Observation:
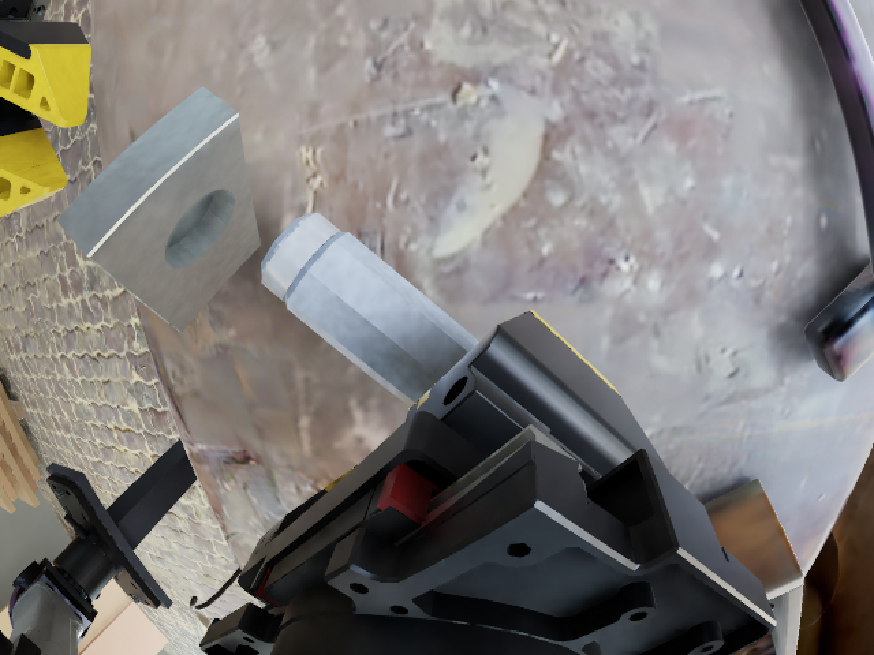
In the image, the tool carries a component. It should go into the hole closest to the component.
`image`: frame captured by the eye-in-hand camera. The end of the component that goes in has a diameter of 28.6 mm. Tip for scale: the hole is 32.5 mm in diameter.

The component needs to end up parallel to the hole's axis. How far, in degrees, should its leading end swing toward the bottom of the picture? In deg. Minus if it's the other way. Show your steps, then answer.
Leading end at [284, 243]
50 mm back along its center line: [403, 341]
If it were straight, that would be at [404, 342]
The difference has a component of 0.1 px toward the top of the picture
At about 3.15 px/mm, that's 0.1 / 3.15 = 0.0 mm
Its rear end leans asin(0.0 / 50) = 0° that way
=> 0

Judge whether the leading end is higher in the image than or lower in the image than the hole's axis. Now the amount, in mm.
14.6 mm higher

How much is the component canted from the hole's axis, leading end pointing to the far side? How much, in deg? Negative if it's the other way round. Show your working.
If it were straight, the component would be seen about 73° from end-on
It's seen about 77° from end-on
Its rear end leans 77 - 73 = 4° to the far side, so its leading end points to the near side
=> -4

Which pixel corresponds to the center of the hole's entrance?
[200, 229]

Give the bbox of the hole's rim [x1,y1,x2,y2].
[164, 188, 234, 268]

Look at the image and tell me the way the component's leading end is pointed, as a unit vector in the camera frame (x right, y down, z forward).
[-0.76, -0.63, -0.17]

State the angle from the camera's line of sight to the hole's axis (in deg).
64

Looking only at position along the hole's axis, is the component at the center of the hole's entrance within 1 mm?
No

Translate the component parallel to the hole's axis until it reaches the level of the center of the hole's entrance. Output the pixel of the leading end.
[227, 195]
